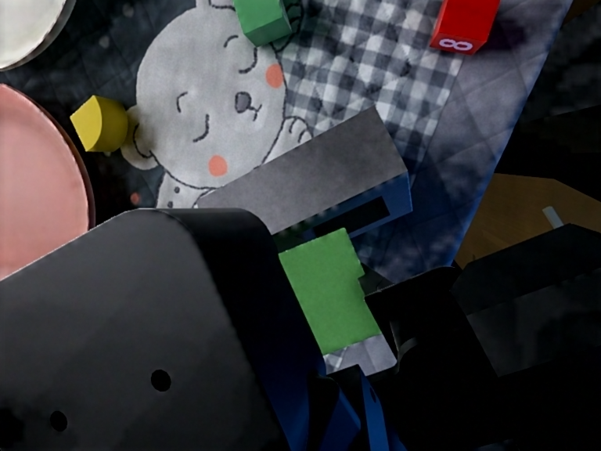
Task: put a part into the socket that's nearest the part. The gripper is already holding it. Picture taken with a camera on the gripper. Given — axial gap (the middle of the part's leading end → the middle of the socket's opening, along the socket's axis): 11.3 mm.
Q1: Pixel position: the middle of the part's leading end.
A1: (302, 255)
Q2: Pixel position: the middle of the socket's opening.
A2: (346, 224)
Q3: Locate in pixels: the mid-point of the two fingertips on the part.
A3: (316, 291)
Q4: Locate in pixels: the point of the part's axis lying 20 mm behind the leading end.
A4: (315, 289)
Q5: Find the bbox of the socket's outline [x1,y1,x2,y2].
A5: [293, 195, 390, 246]
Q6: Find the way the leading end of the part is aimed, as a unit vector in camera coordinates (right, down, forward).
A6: [-0.35, -0.89, 0.28]
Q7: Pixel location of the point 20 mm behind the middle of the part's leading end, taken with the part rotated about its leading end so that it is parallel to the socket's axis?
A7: (315, 289)
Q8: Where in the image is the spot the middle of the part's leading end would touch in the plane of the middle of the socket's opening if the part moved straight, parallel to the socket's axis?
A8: (295, 236)
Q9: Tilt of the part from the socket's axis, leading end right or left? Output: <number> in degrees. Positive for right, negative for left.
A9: -1
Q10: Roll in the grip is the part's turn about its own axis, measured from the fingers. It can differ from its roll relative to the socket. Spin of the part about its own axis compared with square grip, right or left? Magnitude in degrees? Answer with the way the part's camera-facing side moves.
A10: 12° right
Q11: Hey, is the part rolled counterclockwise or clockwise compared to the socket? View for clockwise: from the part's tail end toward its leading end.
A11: Clockwise
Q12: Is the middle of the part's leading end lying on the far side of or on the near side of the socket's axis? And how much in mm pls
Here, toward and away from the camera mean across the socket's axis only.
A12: Hard to tell from this view: probably between 27.0 mm to the near side and 16.0 mm to the near side. A closer look or another angle would help.
